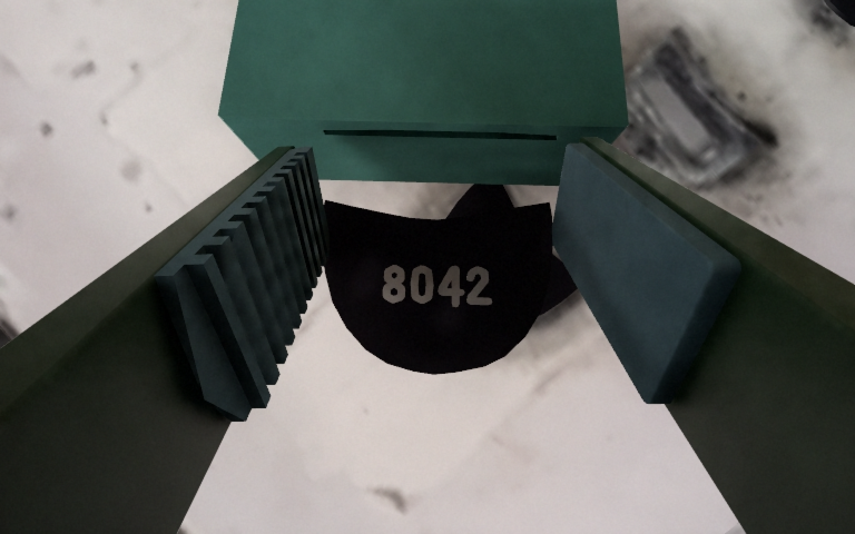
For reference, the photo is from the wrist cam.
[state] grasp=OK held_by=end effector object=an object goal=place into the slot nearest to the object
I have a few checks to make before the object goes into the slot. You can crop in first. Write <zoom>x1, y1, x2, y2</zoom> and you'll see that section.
<zoom>260, 10, 680, 430</zoom>
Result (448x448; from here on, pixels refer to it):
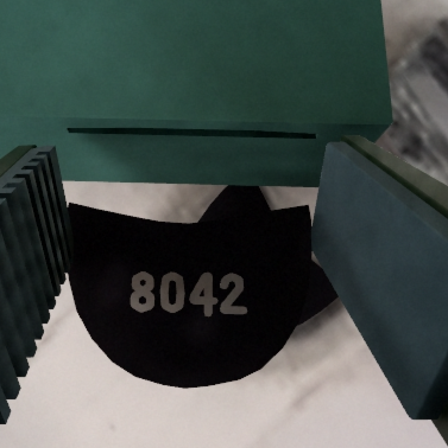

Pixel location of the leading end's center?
[188, 202]

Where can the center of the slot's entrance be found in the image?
[191, 132]

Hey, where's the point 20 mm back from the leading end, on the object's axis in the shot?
[186, 293]

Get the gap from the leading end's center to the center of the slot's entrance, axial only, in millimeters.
14 mm

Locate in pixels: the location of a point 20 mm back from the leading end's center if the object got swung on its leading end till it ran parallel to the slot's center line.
[185, 291]

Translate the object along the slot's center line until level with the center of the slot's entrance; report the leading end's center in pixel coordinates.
[190, 143]

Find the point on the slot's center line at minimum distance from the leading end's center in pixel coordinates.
[190, 193]

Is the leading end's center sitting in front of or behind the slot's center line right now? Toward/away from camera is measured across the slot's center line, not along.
behind

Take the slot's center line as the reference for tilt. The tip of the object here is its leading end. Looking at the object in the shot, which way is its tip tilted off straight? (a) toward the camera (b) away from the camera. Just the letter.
a

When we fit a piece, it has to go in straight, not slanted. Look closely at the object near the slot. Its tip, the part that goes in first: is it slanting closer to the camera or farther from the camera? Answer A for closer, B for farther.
A
